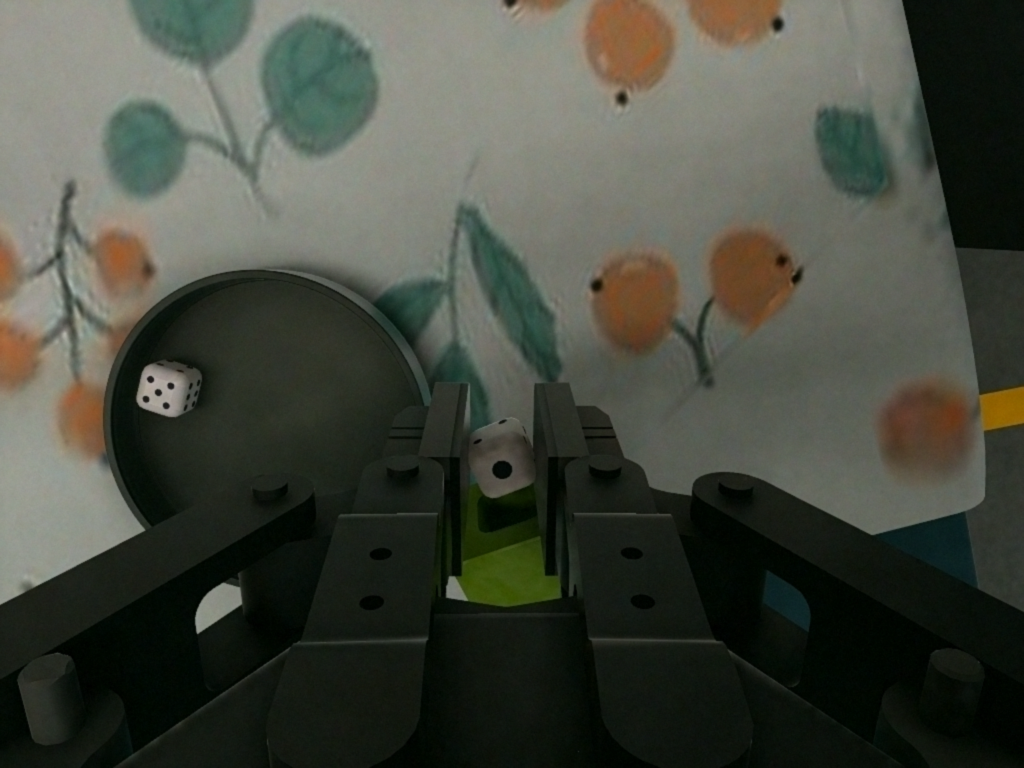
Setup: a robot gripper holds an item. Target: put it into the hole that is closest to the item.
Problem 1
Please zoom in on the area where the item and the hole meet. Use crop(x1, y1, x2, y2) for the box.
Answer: crop(450, 400, 620, 570)
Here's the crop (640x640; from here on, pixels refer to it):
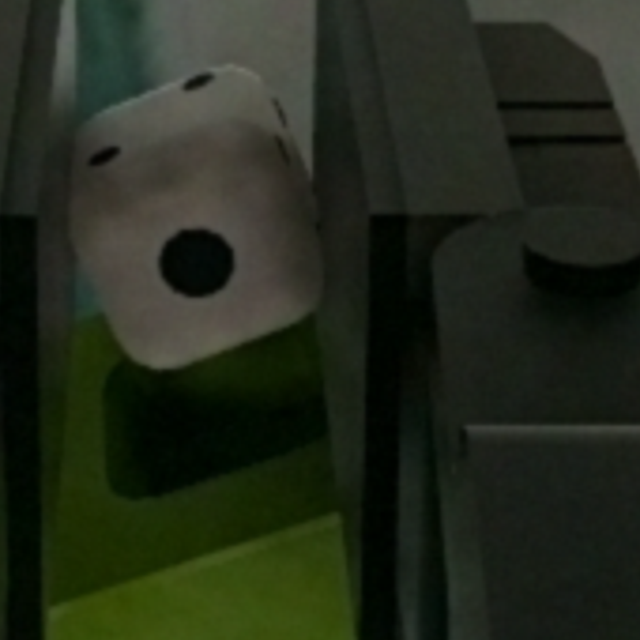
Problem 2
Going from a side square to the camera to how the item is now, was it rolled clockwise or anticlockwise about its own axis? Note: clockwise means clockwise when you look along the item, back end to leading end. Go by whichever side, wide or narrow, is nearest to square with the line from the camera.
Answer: Clockwise
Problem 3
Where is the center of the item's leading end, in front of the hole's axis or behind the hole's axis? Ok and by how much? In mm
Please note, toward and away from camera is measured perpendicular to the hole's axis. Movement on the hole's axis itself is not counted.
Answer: In front, 2.8 mm
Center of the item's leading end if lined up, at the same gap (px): [179, 307]
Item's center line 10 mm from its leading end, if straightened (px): [173, 166]
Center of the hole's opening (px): [220, 394]
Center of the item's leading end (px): [239, 310]
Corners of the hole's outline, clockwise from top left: [101, 360], [327, 282], [350, 431], [107, 513]
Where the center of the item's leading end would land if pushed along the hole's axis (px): [280, 399]
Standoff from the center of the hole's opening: 6.4 mm
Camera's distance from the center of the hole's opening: 17.3 cm
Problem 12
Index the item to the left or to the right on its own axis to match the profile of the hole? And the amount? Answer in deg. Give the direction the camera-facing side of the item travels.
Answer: Left, 1°
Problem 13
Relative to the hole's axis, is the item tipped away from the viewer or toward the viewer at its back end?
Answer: Away
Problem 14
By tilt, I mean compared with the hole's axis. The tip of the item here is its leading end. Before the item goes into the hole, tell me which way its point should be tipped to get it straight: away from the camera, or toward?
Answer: Away
